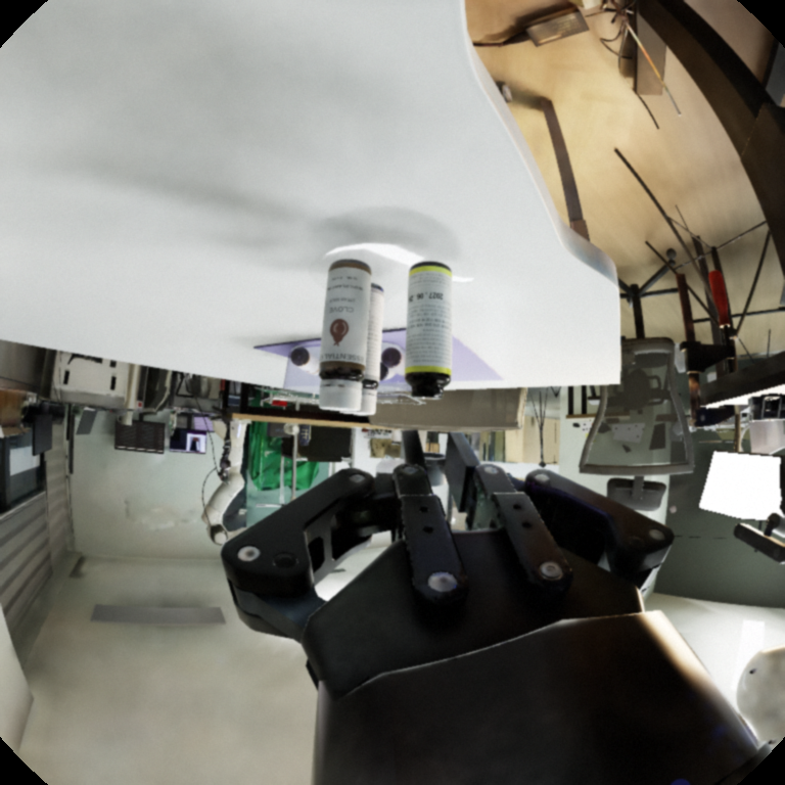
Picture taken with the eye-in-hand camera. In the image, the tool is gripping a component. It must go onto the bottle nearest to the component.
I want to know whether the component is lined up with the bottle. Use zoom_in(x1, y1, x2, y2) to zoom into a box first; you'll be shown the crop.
zoom_in(380, 370, 490, 480)
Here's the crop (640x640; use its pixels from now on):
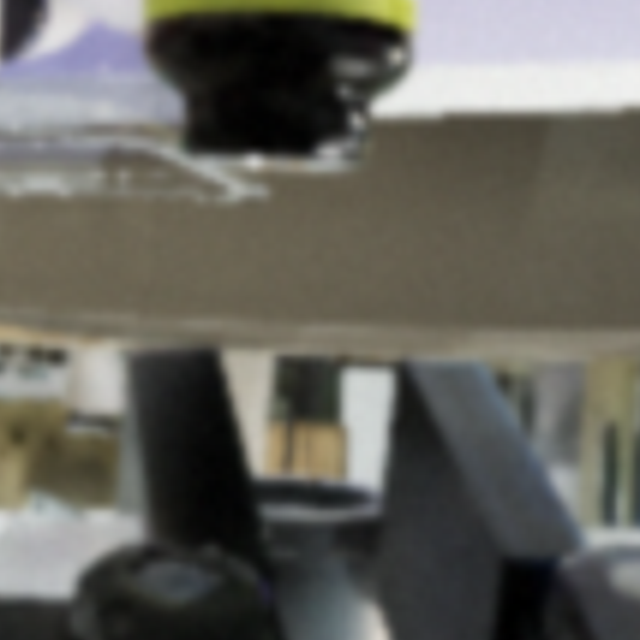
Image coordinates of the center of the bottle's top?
(274, 160)
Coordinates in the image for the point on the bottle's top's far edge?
(274, 169)
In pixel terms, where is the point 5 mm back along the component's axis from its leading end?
(276, 550)
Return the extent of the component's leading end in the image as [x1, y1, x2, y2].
[155, 473, 405, 517]
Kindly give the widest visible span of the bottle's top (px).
187 px
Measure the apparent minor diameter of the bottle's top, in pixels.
19 px
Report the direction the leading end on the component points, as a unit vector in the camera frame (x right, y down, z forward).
[0.05, -1.00, 0.00]
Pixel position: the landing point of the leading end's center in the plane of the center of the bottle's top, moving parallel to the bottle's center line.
(294, 163)
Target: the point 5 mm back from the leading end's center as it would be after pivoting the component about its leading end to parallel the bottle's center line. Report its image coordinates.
(277, 551)
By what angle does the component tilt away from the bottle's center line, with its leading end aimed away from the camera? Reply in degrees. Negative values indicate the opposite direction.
-6
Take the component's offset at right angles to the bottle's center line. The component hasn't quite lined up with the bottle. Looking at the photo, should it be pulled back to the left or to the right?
It should be pulled back to the left.
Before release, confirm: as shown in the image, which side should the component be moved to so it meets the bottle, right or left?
Left
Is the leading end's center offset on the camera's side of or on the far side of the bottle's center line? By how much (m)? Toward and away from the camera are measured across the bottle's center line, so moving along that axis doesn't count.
Hard to tell from this view: somewhere between 0.003 m to the camera's side and 0.018 m to the far side. I'd look again from closer, or from another side.
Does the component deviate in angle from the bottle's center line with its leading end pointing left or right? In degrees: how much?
Right, 1°
